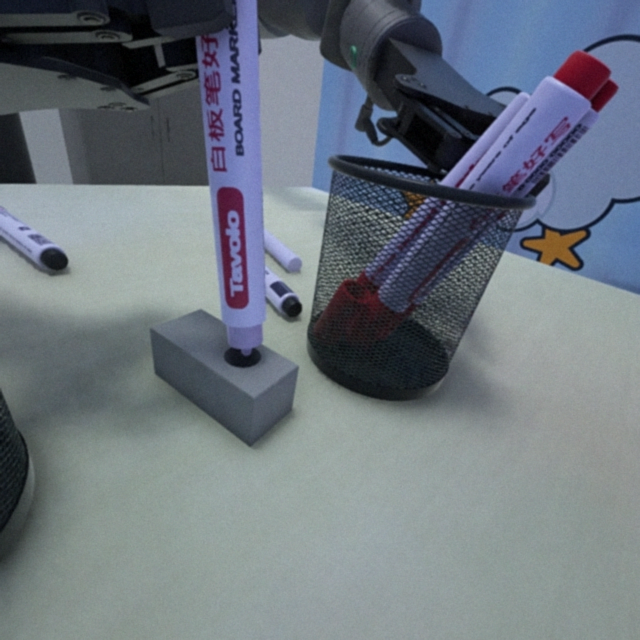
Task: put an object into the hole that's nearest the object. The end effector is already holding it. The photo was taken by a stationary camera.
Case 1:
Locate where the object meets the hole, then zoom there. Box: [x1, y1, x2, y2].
[170, 210, 340, 380]
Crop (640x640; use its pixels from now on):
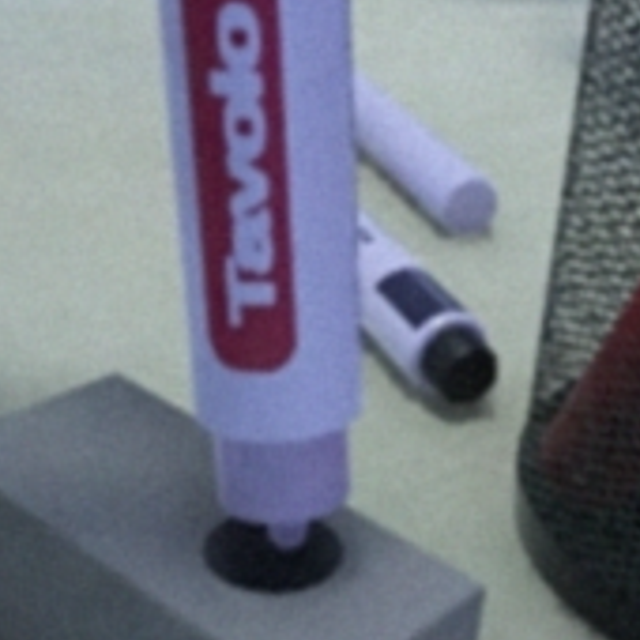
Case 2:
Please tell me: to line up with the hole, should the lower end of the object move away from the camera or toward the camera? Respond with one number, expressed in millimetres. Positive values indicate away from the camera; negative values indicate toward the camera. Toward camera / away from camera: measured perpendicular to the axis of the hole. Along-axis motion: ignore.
1.1
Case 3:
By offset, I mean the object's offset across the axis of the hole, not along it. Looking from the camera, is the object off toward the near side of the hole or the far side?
Near side
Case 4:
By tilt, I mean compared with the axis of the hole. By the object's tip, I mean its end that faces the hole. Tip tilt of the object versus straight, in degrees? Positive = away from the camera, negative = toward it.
-7°
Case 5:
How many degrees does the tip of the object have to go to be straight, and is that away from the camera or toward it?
7°, away from the camera
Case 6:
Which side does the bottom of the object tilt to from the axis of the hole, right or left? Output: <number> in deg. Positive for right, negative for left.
6
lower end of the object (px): [288, 545]
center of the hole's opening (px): [274, 549]
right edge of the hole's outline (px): [345, 552]
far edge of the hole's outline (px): [277, 508]
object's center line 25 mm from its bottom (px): [275, 330]
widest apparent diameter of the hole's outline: 141 px
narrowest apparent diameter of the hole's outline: 85 px
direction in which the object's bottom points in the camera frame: [-0.04, 0.91, 0.41]
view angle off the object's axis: 60°
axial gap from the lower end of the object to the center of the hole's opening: 1.4 mm
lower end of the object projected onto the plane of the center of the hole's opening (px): [288, 556]
